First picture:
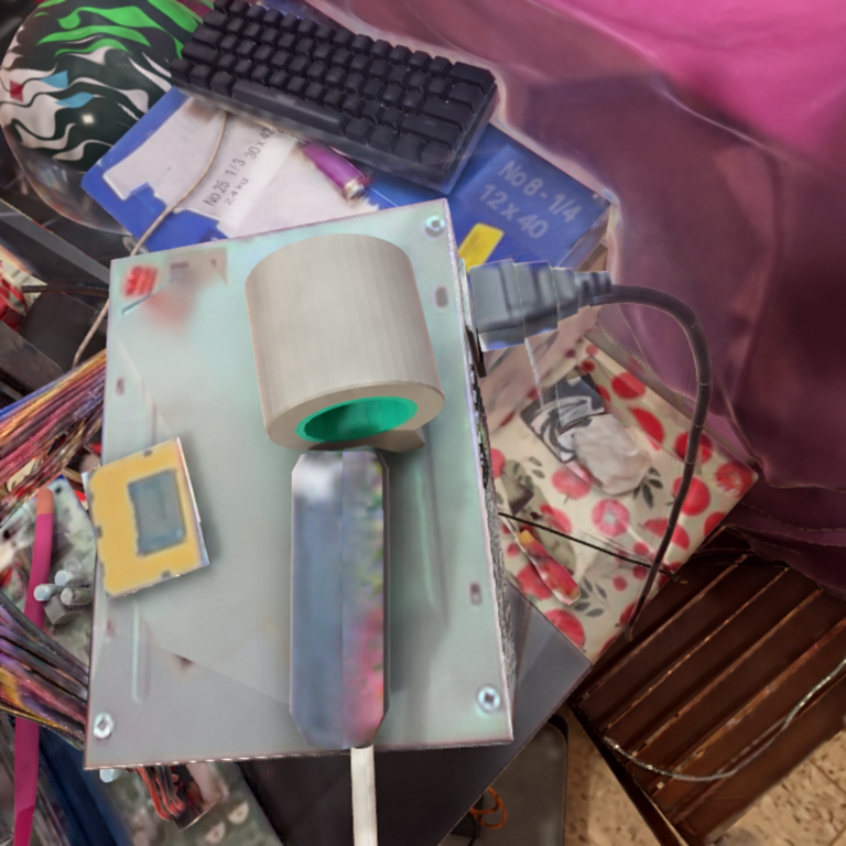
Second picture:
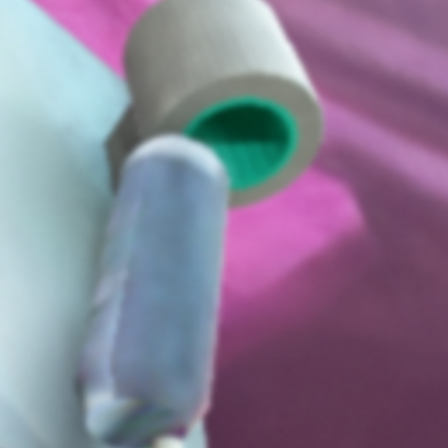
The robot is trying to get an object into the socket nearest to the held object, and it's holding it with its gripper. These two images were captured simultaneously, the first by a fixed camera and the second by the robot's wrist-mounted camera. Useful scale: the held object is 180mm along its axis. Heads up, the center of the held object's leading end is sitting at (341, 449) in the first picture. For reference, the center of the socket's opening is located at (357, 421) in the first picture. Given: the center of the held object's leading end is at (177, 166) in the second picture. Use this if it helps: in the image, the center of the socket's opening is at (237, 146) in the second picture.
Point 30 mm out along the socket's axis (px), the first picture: (384, 560)
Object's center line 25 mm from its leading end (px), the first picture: (342, 559)
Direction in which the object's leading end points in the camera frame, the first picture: [-0.03, -0.99, 0.11]
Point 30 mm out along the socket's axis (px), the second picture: (277, 253)
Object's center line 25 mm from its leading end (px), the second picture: (166, 253)
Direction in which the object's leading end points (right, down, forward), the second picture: [0.14, -0.64, 0.76]
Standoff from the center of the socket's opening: 1.8 mm
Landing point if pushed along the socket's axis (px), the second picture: (175, 160)
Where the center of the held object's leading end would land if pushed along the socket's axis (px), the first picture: (339, 442)

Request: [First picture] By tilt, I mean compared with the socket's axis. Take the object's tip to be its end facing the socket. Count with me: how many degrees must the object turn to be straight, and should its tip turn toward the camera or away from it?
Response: 13 degrees, away from the camera.

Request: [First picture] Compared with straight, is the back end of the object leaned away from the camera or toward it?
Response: Away from the camera

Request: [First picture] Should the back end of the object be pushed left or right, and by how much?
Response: Right, 10°

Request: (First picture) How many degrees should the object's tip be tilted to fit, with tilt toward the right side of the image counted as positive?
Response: -10°

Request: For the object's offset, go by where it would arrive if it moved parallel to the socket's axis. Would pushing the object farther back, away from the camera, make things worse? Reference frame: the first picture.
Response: Yes
